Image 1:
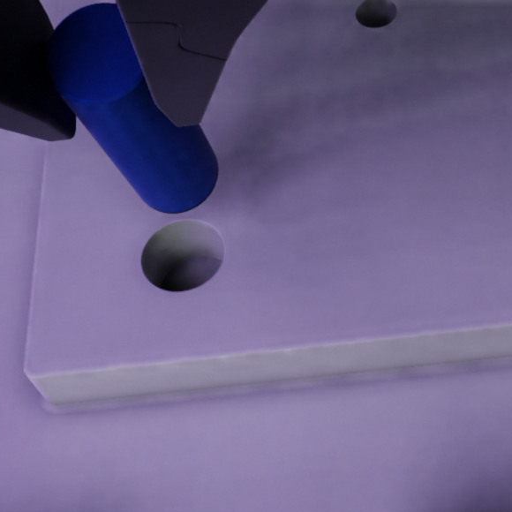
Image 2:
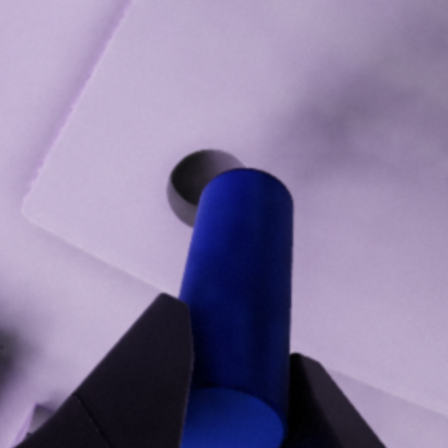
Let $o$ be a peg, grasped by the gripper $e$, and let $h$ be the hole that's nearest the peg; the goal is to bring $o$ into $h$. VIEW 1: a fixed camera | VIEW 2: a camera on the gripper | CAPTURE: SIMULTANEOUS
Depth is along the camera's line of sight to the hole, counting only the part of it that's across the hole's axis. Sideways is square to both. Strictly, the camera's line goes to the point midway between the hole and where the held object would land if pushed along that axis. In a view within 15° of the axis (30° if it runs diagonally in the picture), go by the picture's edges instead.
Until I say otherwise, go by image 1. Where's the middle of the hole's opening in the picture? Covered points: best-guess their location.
x=182, y=254

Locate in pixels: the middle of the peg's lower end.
x=176, y=173

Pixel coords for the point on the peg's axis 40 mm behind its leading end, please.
x=115, y=79

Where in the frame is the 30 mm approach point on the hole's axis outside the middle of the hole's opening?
x=142, y=162

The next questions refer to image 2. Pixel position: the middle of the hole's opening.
x=210, y=191

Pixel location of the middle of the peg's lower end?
x=246, y=206

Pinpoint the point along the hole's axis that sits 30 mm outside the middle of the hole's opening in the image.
x=215, y=250

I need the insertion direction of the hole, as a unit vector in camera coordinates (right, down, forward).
[-0.10, -0.13, 0.99]

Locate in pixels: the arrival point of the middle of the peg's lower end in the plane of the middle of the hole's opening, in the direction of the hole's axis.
x=239, y=174

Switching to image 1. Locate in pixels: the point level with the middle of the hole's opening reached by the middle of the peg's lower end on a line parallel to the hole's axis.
x=198, y=229

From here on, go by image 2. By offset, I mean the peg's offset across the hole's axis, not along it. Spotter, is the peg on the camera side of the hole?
Yes

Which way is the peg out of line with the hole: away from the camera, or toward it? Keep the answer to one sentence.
It is out of line toward the camera.

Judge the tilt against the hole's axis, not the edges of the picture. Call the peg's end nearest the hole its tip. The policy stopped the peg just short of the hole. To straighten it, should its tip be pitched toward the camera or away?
Its tip should be pitched away from the camera.

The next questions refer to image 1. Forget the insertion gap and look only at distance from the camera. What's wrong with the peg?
Too far from the camera.

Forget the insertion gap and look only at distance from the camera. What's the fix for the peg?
Move it toward the camera.
